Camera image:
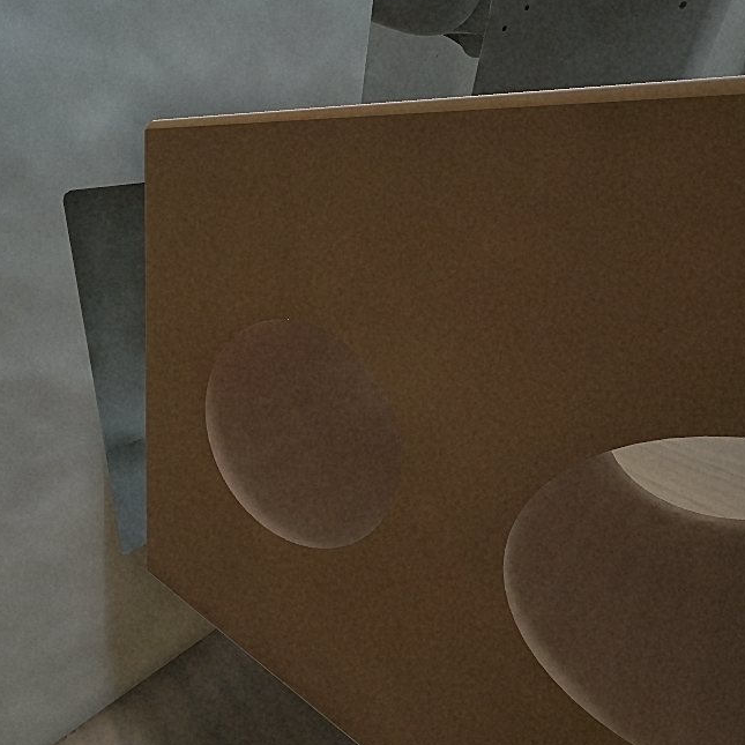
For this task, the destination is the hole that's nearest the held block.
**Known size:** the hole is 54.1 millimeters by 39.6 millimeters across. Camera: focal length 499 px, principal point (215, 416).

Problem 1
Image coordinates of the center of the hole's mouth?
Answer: (216, 370)
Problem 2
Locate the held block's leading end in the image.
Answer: (251, 358)
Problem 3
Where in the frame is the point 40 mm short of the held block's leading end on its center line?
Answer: (587, 467)
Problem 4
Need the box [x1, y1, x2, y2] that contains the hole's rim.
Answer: [61, 162, 320, 556]
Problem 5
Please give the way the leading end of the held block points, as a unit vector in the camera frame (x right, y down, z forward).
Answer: [-0.72, -0.32, 0.62]
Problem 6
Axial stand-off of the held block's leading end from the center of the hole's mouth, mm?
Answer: 7 mm
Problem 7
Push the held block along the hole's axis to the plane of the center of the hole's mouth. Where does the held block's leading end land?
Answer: (220, 343)
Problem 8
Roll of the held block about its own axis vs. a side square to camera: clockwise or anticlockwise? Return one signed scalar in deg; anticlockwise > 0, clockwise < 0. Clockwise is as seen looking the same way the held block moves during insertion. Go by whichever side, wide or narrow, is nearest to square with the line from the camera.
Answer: 22
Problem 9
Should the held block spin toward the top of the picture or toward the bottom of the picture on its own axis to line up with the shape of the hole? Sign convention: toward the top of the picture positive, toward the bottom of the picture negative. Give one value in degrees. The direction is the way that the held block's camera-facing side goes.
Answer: -8
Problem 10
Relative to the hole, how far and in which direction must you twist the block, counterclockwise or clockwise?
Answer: Twist it 8° counterclockwise.
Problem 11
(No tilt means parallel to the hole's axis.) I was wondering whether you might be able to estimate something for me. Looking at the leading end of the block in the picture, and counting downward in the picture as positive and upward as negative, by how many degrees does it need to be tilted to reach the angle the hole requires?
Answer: -7°
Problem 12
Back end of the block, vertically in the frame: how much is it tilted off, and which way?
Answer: 7°, up
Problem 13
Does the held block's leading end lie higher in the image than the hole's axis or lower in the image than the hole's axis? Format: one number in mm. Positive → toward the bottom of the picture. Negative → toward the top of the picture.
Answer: -4
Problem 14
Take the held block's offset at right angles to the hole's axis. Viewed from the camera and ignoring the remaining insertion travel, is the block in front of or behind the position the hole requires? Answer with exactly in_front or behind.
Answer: in_front
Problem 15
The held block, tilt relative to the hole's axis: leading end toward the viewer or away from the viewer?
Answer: Toward
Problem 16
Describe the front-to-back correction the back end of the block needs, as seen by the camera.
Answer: Leaning toward the camera
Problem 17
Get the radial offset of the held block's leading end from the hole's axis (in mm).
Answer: 4 mm
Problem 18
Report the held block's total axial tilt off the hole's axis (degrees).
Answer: 8°
